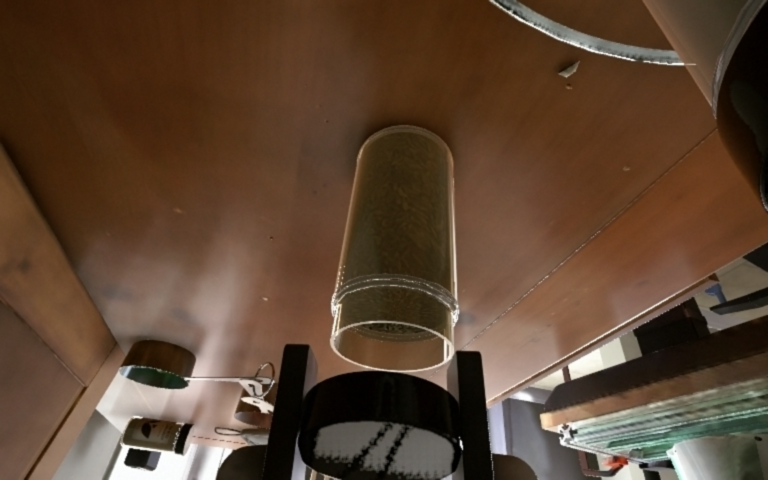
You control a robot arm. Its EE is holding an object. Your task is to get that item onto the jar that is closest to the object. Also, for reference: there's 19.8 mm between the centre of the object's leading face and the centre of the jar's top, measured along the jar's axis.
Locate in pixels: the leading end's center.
(381, 412)
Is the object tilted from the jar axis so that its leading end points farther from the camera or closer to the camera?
farther
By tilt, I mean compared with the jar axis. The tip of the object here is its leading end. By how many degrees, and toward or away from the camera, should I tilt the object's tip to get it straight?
11 degrees, toward the camera.
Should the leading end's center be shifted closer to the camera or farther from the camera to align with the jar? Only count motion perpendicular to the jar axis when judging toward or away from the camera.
farther
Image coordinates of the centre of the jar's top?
(391, 349)
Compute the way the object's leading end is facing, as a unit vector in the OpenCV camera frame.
[0.05, -0.66, 0.75]
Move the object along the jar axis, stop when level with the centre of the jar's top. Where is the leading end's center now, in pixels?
(386, 346)
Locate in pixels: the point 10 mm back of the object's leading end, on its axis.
(379, 448)
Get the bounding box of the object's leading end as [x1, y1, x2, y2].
[303, 370, 460, 445]
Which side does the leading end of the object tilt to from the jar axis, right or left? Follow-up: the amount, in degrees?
left, 1 deg
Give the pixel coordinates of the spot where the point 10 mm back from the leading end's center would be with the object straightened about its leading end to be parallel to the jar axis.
(378, 450)
